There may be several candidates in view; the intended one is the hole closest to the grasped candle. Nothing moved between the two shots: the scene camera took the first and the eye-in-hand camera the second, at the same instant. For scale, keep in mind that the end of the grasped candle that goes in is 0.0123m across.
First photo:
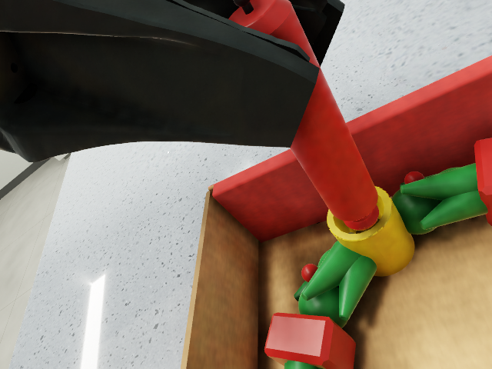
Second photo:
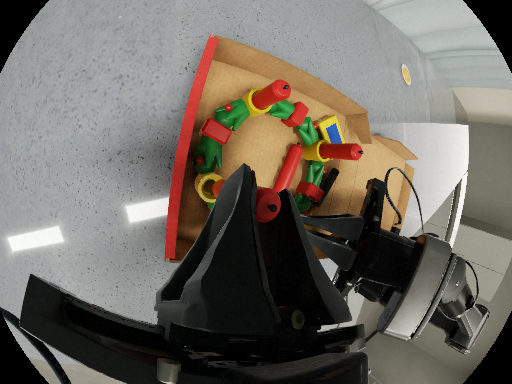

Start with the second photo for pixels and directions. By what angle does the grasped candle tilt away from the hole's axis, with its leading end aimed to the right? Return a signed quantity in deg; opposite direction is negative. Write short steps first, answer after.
Leading end at (219, 187)
50 mm back along its center line: (243, 197)
If it were straight, that would be at (238, 202)
The difference has a component of 4.7 px to the right
At about 1.65 px/mm, that's 4.7 / 1.65 = 2.8 mm
Its tail end leans asin(2.8 / 50) = 3° that way, so its leading end points to the left
Final answer: -3

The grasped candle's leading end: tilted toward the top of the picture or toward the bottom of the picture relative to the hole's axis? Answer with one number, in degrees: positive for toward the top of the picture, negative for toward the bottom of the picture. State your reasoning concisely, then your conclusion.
Leading end at (219, 187)
50 mm back along its center line: (243, 197)
If it were straight, that would be at (238, 202)
The difference has a component of 4.8 px toward the top of the picture
At about 1.69 px/mm, that's 4.8 / 1.69 = 2.8 mm
Its tail end leans asin(2.8 / 50) = 3° that way, so its leading end points toward the bottom of the picture
Final answer: -3

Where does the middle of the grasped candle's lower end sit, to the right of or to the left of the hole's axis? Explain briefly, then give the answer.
Leading end at (219, 187), hole at (212, 188)
Gap along the axis ≈ 2.4 mm
Pushed straight in, it lands at (218, 187)
Its miss has a component of 6.0 px to the right
Scale that way ≈ 1.19 px/mm
Offset = 6.0 / 1.19 = 5.0 mm
Final answer: right
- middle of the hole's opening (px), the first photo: (357, 211)
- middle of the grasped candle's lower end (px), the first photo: (361, 216)
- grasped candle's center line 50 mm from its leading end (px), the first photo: (305, 112)
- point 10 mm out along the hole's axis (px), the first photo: (346, 195)
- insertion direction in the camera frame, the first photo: [0.55, 0.60, 0.58]
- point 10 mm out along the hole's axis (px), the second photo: (215, 190)
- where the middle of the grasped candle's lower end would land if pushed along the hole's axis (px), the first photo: (364, 220)
